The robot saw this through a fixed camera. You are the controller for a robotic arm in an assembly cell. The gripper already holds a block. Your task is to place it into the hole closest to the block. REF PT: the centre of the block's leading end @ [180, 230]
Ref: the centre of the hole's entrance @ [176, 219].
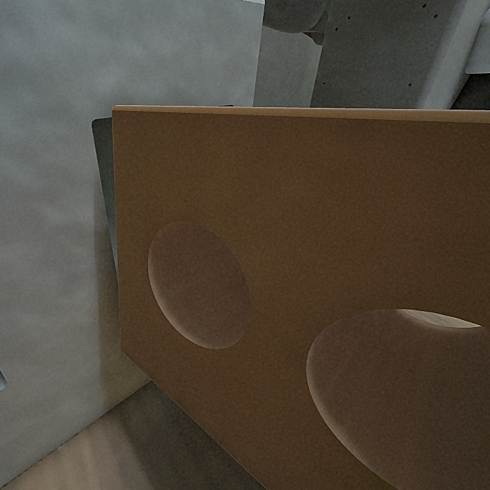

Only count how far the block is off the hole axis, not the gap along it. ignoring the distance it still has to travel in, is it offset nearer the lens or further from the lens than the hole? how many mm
nearer the lens, 3.6 mm
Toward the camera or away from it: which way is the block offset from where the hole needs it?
Toward
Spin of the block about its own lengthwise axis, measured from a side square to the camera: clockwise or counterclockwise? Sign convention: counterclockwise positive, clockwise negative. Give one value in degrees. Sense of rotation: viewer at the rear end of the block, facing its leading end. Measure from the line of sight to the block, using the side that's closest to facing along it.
27
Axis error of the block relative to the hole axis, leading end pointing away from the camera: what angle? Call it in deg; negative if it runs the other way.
-4
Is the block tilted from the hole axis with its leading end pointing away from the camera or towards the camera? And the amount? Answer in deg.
Towards, 4°
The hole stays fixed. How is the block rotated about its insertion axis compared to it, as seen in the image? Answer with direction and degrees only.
clockwise 8 degrees
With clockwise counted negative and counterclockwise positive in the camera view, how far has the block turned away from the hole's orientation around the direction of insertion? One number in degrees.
-8°
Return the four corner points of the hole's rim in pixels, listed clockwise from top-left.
[90, 119], [234, 103], [220, 269], [124, 322]
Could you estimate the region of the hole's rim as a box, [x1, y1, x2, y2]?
[90, 103, 234, 322]
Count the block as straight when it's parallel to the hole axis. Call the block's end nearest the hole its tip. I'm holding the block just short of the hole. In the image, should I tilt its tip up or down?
Up
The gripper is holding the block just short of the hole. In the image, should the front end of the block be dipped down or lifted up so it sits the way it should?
up
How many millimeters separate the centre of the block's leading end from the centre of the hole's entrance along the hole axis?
6.8 mm
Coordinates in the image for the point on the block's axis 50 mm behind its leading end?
[444, 334]
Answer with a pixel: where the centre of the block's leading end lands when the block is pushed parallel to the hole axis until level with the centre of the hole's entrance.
[164, 221]
